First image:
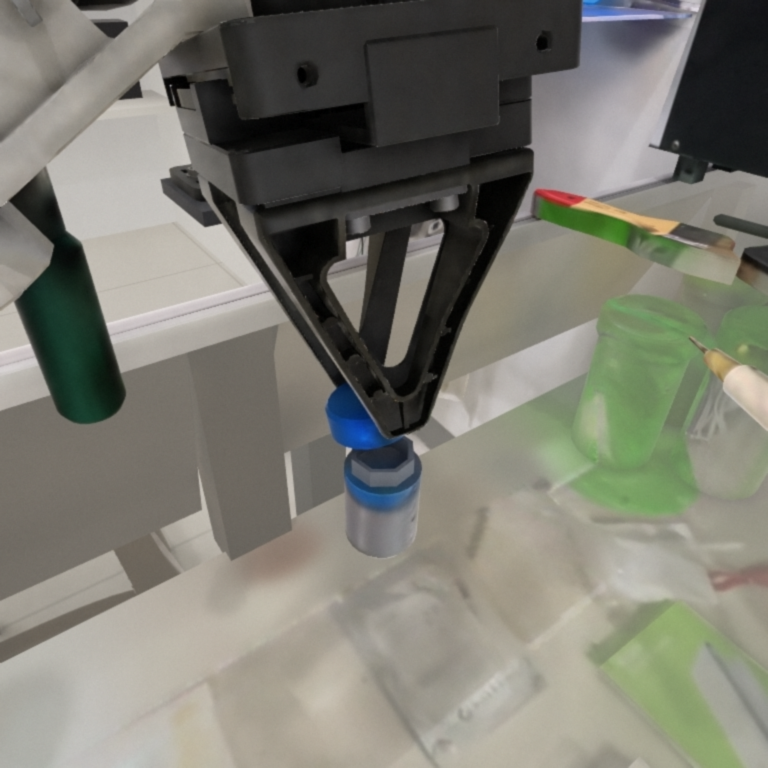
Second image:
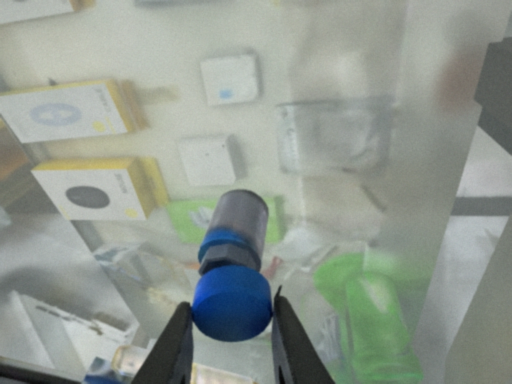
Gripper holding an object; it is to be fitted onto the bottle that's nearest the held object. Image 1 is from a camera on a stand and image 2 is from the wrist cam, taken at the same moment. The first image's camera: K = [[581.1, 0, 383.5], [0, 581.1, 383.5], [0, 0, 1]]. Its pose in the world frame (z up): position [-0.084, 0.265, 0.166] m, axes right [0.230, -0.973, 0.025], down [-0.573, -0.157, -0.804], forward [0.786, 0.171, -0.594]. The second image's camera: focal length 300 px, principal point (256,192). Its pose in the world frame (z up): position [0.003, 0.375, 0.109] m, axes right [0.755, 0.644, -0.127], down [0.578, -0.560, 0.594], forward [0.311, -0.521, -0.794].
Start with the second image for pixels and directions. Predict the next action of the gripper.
Swing the object's tail end 8° to the left and 9° away from the viewer, pivoting on its leading end. Move the object 4.0 mm to the left and 2.5 mm away from the viewer. Then push it straight on.
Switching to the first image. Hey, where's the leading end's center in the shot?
(372,423)
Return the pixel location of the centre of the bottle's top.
(382,449)
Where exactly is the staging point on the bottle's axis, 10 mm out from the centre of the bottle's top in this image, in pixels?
(383,425)
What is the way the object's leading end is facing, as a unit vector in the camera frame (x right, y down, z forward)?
[0.16, 0.84, 0.51]
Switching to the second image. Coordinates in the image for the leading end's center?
(233,293)
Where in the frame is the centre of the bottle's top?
(225,275)
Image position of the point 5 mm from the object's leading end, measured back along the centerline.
(232,305)
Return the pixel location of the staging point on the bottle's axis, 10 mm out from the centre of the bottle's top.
(219,299)
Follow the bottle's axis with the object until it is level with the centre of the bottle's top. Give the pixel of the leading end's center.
(237,274)
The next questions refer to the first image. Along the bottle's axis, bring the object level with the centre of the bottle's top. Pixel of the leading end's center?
(371,442)
